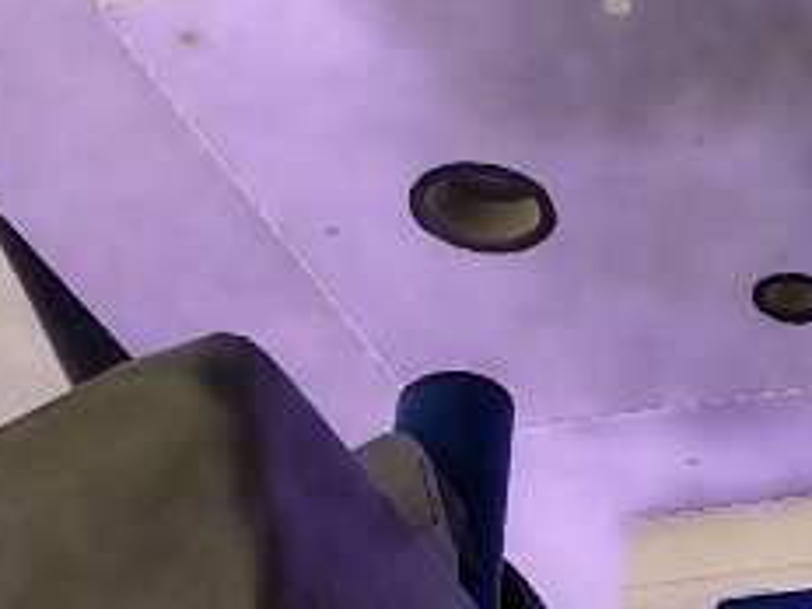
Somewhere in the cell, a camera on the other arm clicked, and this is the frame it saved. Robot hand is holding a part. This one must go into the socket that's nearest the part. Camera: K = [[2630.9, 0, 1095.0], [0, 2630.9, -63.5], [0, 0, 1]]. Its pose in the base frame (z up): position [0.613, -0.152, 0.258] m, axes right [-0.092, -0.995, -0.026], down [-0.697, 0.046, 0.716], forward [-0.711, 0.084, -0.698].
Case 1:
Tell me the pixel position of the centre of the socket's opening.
(482, 209)
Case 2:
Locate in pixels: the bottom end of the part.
(456, 404)
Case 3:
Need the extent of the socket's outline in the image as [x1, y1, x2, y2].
[425, 173, 540, 244]
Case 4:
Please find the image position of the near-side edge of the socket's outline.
(490, 174)
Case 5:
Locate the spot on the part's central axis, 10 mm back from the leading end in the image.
(449, 463)
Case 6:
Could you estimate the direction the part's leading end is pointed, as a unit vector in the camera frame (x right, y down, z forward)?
[-0.09, -0.68, 0.73]
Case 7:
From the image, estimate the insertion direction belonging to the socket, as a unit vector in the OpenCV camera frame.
[0.03, -0.72, 0.70]
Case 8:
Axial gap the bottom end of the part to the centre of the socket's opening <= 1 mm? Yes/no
No
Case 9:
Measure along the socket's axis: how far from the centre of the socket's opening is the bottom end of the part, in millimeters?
34.9 mm
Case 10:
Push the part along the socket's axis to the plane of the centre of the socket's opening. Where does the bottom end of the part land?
(501, 208)
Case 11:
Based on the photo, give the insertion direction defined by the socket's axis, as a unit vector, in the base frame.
[0.00, 0.00, -1.00]
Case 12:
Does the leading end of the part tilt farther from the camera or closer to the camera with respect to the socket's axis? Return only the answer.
Farther
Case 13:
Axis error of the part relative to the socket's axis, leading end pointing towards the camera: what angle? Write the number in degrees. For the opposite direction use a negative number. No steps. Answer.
-5
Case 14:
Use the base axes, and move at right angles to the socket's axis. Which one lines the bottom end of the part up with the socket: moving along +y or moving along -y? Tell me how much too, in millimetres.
+y, 3.0 mm
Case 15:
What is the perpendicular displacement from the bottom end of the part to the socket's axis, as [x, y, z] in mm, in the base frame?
[-0.1, 3.0, 0.0]
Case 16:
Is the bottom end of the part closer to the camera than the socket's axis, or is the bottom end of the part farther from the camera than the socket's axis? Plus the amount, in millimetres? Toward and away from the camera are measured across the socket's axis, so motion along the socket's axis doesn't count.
Closer, 1.3 mm
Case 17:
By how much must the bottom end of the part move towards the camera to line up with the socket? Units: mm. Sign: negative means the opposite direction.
-1.3
